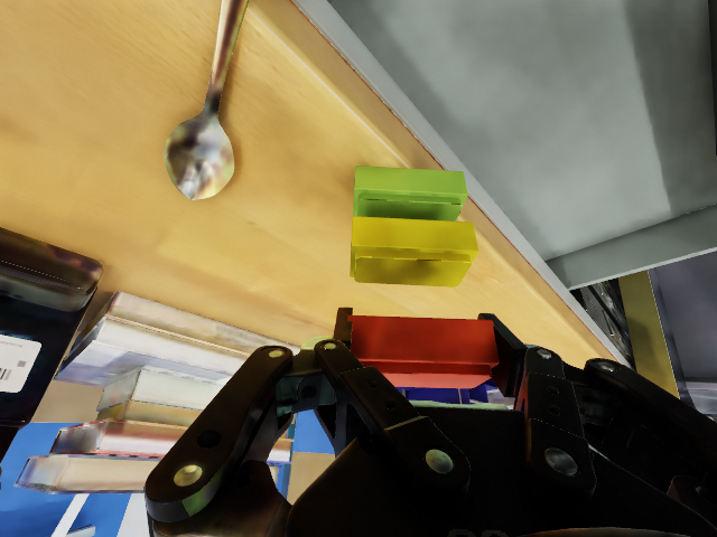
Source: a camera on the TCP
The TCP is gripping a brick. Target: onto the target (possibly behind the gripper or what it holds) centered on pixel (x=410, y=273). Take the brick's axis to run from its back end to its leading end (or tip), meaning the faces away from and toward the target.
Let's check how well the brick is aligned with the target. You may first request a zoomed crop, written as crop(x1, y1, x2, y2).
crop(290, 220, 520, 450)
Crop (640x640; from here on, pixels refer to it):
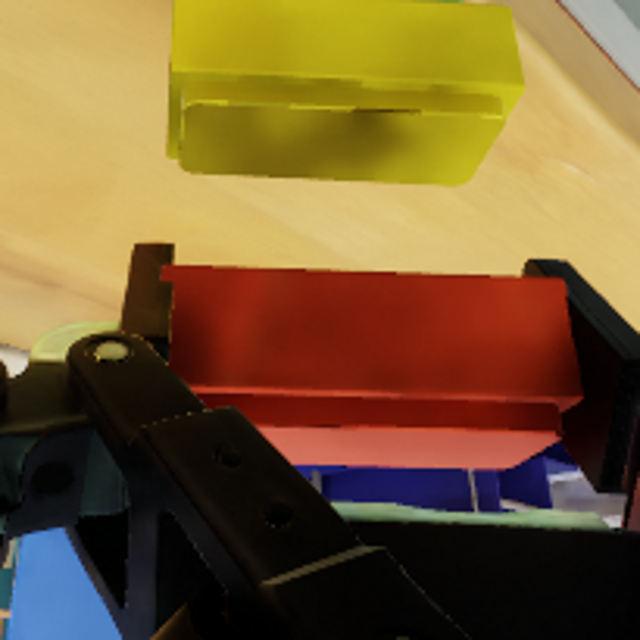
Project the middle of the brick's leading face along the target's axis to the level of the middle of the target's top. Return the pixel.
[336, 147]
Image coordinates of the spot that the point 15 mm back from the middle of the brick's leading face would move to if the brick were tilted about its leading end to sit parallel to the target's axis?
[350, 392]
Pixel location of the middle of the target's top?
[334, 147]
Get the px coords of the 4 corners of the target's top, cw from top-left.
[181, 100], [513, 117], [468, 188], [177, 174]
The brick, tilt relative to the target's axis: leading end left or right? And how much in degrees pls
1 deg left
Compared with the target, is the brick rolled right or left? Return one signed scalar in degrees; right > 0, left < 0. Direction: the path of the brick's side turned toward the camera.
0
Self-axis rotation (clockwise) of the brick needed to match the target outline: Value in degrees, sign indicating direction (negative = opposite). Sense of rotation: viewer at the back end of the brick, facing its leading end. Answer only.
0
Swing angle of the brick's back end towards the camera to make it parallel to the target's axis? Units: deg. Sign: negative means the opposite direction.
1
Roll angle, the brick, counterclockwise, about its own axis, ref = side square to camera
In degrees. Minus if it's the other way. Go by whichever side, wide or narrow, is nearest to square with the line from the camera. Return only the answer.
-12
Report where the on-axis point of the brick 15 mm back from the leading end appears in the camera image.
[351, 392]
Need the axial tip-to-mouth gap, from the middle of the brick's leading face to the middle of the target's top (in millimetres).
31.5
